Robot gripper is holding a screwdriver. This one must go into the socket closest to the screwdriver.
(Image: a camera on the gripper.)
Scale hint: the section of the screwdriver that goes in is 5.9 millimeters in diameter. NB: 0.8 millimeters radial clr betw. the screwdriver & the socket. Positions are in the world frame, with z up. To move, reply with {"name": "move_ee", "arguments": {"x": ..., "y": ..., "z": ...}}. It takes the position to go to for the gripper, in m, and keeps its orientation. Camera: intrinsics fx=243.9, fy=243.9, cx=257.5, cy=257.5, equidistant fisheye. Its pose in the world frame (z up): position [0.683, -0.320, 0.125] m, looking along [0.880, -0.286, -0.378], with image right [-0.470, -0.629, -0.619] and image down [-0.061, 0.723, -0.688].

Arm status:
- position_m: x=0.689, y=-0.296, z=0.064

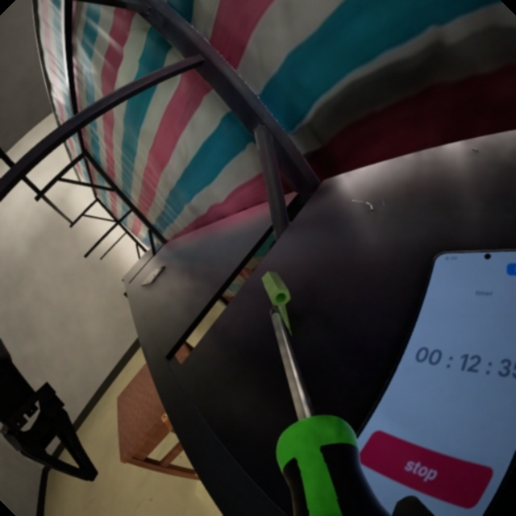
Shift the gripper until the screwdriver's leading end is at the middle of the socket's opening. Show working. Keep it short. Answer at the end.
Now at x=0.689, y=-0.296, z=0.064
Move by x=-0.002, y=-0.008, z=0.001
x: 0.689 - 0.002 = 0.687
y: -0.296 - 0.008 = -0.304
z: 0.064 + 0.001 = 0.065
Answer: {"name": "move_ee", "arguments": {"x": 0.687, "y": -0.304, "z": 0.065}}
